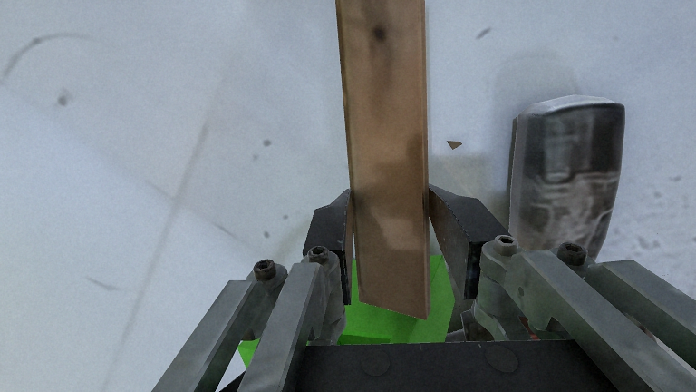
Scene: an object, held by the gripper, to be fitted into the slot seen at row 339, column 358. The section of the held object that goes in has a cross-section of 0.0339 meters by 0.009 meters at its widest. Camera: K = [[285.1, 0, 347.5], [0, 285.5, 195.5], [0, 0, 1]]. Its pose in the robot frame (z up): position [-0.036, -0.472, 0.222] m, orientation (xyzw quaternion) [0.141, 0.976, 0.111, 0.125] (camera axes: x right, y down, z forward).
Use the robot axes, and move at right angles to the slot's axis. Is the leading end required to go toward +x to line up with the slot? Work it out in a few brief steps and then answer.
Move to the right ≈ -21.8 mm, along [-0.94, 0.00, -0.33]
Move further from the camera ≈ 3.6 mm, along [0.33, 0.00, -0.94]
x: -21.8 × -0.94 + 3.6 × 0.33 = 21.7 mm
Answer: Yes

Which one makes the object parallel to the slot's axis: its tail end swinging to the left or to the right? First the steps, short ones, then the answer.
Leading end at (393, 306)
50 mm back along its center line: (389, 207)
If it were straight, that would be at (363, 211)
The difference has a component of 24.7 px to the right
At about 2.2 px/mm, that's 24.7 / 2.2 = 11.2 mm
Its tail end leans asin(11.2 / 50) = 13° that way, so its leading end points to the left
Answer: Left

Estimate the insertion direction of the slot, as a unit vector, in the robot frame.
[0.00, 1.00, 0.00]

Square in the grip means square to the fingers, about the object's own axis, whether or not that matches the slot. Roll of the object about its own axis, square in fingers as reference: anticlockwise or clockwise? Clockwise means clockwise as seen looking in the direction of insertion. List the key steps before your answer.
Across its leading end, its midline runs from (362, 299) to (428, 315)
Square in the fingers, that would run from (359, 308) to (428, 305)
So it's rolled about 26° clockwise
Answer: Clockwise

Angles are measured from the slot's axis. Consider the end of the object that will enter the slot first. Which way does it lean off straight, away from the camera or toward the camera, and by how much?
Away from the camera, 3°

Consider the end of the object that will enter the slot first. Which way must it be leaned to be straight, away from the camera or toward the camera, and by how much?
Toward the camera, 3°

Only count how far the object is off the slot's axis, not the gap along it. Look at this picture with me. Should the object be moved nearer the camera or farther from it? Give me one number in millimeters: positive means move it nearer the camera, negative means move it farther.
-3.6 mm

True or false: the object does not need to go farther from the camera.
False

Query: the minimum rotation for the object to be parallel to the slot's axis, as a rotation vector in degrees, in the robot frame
[-2, 0, 13]
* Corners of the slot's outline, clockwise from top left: (335, 329), (393, 335), (385, 350), (325, 342)
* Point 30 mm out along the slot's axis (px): (339, 286)
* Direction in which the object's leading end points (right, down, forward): [0.08, 0.97, 0.21]
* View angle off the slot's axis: 54 degrees

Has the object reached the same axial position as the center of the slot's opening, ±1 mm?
No
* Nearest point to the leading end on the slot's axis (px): (350, 317)
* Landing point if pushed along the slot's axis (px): (400, 328)
